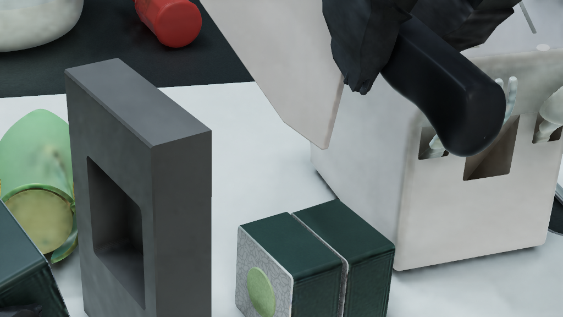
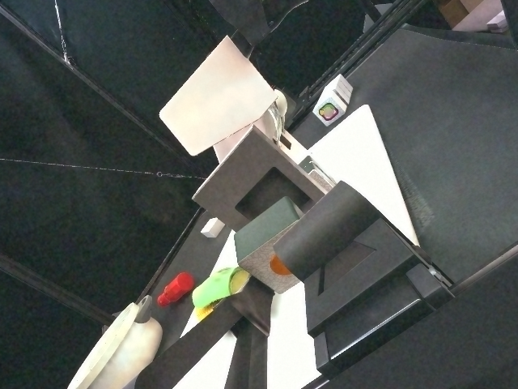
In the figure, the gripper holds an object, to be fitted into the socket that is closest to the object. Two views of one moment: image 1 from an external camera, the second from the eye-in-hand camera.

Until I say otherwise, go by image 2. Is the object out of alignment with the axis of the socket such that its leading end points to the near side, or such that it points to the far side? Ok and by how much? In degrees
Near side, 11 degrees
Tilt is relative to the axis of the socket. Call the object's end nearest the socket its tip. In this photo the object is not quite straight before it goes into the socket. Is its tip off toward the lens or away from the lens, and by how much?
Toward the lens, 11°
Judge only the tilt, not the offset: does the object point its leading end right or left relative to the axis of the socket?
Left
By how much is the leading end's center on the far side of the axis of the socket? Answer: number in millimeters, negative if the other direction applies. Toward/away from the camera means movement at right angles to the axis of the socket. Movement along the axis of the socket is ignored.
4.9
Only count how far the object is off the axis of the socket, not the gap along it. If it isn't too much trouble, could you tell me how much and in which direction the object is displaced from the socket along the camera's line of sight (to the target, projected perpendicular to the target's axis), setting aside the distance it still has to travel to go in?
4.9 mm away from the camera
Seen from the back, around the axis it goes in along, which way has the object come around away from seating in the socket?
Clockwise
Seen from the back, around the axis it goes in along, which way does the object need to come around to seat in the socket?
Counterclockwise
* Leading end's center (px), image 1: (38, 260)
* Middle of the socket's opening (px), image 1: (115, 232)
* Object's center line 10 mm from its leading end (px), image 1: (8, 277)
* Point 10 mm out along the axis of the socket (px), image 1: (86, 241)
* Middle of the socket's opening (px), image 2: (275, 205)
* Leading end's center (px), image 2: (277, 232)
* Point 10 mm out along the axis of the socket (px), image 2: (275, 213)
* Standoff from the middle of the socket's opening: 24.5 mm
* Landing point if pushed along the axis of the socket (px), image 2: (275, 212)
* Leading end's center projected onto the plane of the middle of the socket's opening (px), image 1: (111, 236)
